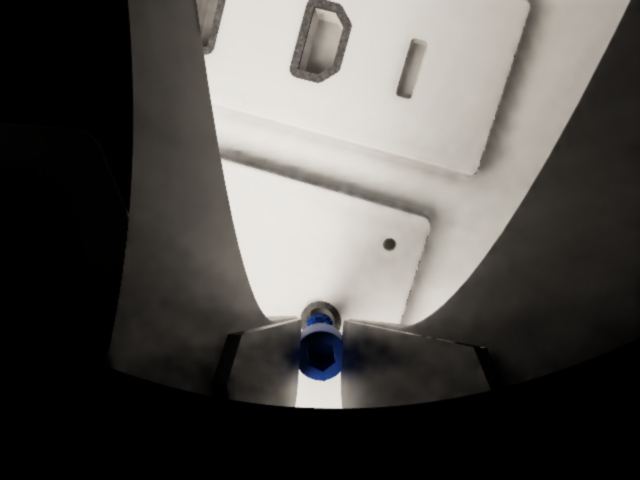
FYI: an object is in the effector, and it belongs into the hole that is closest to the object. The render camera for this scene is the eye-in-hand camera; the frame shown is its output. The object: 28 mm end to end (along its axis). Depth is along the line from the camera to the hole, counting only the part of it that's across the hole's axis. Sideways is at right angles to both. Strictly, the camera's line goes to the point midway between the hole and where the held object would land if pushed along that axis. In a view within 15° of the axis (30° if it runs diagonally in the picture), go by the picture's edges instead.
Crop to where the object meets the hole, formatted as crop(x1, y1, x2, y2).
crop(250, 280, 350, 380)
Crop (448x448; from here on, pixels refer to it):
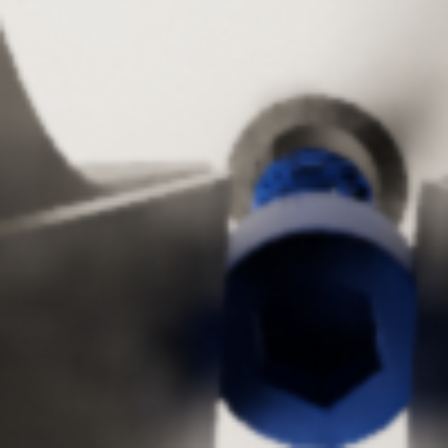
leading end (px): (313, 205)
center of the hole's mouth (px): (315, 186)
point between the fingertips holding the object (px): (308, 238)
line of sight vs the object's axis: 15 degrees
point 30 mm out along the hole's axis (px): (246, 327)
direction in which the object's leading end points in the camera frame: [-0.01, -0.09, 1.00]
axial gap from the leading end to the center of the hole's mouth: 0.003 m
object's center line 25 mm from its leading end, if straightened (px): (255, 324)
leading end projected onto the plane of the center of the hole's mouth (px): (318, 193)

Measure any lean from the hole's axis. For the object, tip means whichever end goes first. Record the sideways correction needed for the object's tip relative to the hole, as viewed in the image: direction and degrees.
Right, 7°

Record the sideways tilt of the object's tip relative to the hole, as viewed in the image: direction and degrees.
Left, 7°

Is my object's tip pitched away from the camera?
Yes.

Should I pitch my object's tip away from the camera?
No.
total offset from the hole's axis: 0.001 m
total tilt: 8 degrees
